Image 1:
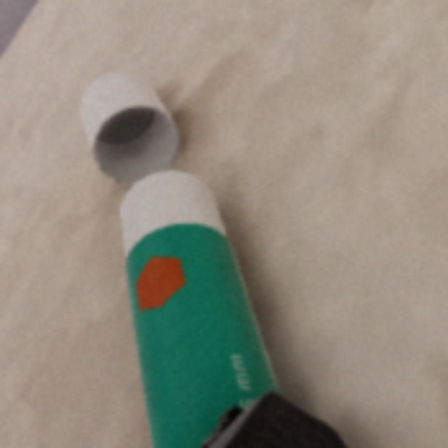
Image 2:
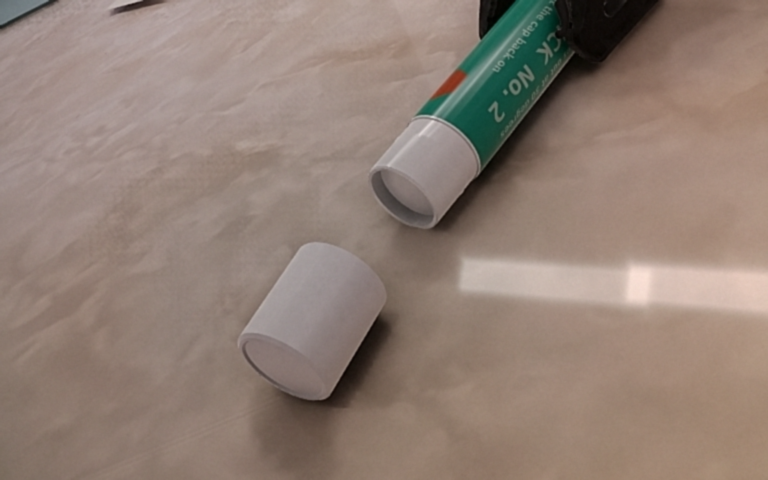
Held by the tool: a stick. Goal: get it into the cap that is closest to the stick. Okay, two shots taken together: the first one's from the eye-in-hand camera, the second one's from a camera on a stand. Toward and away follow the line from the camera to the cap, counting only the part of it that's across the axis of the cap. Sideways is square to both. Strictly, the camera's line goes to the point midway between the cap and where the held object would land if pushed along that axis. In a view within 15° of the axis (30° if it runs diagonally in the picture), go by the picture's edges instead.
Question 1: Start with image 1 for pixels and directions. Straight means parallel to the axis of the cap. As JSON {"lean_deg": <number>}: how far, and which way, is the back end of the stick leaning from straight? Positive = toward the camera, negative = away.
{"lean_deg": -4.8}

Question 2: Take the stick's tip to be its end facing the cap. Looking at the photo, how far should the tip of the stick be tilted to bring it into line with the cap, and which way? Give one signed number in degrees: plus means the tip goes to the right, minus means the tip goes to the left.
-9.0°

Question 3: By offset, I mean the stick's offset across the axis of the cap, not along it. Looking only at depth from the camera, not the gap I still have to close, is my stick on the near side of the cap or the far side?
It's on the far side.

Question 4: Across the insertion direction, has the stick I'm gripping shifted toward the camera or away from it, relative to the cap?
It has shifted away from the camera.

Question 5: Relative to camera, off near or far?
Far
